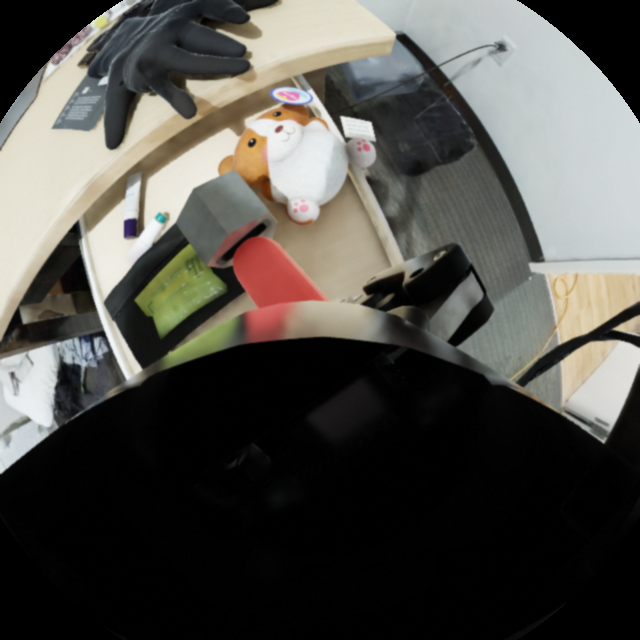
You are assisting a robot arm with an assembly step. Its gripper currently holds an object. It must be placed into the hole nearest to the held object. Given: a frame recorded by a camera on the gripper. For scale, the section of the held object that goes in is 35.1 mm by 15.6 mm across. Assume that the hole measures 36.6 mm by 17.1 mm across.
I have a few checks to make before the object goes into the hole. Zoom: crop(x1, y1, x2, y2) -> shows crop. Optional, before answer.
crop(180, 200, 310, 330)
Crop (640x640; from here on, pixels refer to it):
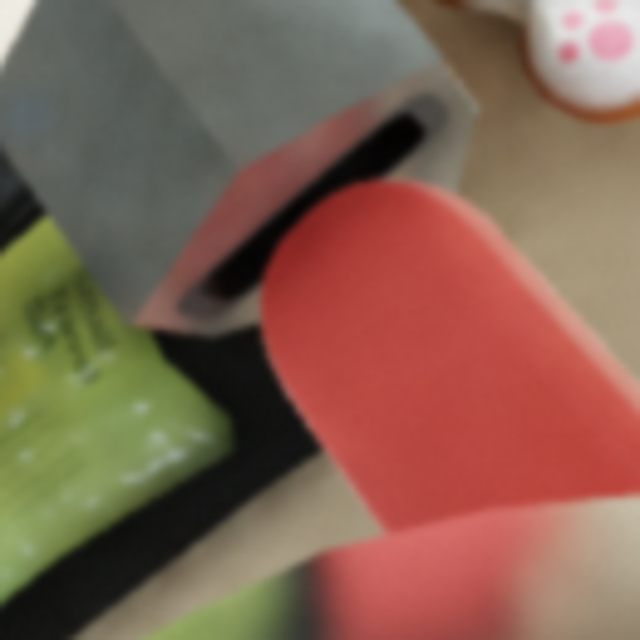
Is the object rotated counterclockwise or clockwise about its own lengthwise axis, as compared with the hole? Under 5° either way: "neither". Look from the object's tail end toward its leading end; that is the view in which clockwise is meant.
counterclockwise
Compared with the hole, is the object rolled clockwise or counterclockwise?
counterclockwise
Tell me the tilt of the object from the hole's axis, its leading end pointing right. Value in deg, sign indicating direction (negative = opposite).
0
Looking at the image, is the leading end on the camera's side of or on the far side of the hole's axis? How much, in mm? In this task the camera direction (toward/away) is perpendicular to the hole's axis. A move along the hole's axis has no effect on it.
far side, 2.5 mm
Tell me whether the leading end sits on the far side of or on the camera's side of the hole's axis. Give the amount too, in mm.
far side, 2.5 mm
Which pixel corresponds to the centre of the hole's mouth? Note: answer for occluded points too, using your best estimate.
(313, 209)
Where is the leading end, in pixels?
(316, 218)
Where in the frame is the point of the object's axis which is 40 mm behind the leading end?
(496, 445)
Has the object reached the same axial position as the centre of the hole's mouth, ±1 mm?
yes
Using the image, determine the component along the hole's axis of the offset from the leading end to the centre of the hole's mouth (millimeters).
0.5 mm
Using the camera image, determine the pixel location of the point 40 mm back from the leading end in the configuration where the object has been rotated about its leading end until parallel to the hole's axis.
(494, 446)
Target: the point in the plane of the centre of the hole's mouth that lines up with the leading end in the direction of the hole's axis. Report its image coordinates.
(314, 215)
